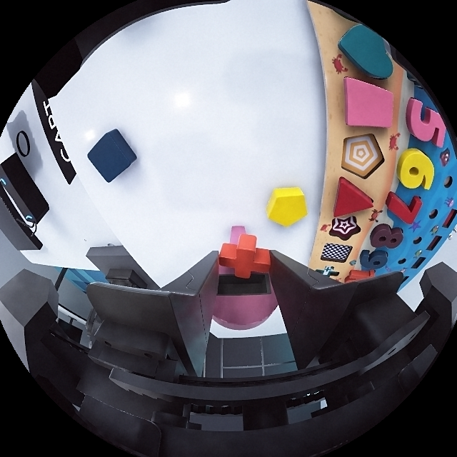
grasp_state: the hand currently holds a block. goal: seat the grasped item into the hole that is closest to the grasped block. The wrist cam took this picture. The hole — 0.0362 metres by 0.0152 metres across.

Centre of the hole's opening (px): [241, 284]
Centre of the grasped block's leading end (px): [243, 270]
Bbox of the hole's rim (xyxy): [216, 274, 267, 293]
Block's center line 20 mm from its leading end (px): [245, 254]
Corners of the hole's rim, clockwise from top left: [216, 275], [264, 274], [267, 292], [216, 293]
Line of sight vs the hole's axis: 26.8°
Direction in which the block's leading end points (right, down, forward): [-0.01, 0.71, 0.70]
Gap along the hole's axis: 4.4 mm
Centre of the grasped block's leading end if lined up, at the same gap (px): [241, 281]
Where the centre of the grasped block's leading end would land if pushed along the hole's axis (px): [242, 274]
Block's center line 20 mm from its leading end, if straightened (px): [245, 254]
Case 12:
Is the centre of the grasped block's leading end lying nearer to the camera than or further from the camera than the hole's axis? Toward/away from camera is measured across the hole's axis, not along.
Further
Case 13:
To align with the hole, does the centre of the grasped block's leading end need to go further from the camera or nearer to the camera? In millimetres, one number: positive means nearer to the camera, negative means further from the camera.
8.8
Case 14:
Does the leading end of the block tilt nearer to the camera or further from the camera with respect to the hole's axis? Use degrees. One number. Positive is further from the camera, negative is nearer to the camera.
0.0
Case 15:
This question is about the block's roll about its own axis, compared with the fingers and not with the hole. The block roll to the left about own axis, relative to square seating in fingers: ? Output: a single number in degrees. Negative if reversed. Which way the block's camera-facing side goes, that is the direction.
11.8
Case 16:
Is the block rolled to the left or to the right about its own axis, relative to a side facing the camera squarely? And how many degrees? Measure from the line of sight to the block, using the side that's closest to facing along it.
1.1° left
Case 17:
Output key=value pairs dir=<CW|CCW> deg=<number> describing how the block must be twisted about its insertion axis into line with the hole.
dir=CCW deg=11.6
